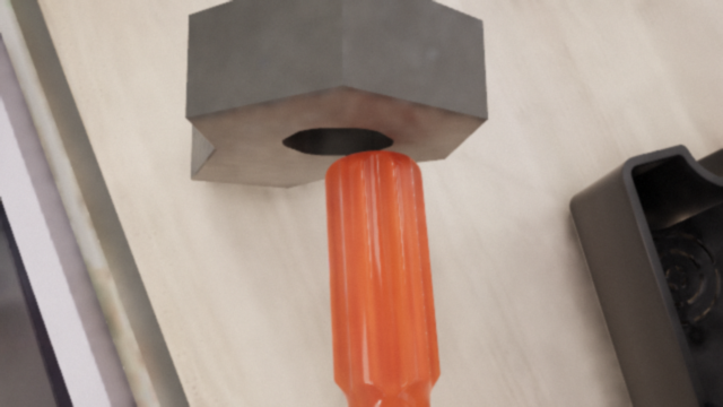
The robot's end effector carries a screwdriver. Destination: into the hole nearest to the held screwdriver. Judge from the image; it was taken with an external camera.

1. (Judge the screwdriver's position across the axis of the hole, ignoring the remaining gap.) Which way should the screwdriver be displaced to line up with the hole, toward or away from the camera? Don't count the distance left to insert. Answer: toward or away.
toward
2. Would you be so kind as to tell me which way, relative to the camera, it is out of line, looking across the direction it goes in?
Away from the camera
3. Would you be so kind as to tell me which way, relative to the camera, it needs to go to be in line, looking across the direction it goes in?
Toward the camera
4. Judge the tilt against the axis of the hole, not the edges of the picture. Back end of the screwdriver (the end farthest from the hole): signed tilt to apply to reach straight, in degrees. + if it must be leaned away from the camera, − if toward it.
6°
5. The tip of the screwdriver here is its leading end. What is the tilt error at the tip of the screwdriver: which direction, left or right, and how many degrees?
Left, 2°
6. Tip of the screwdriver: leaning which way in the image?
Left
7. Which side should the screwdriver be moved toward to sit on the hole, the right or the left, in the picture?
left
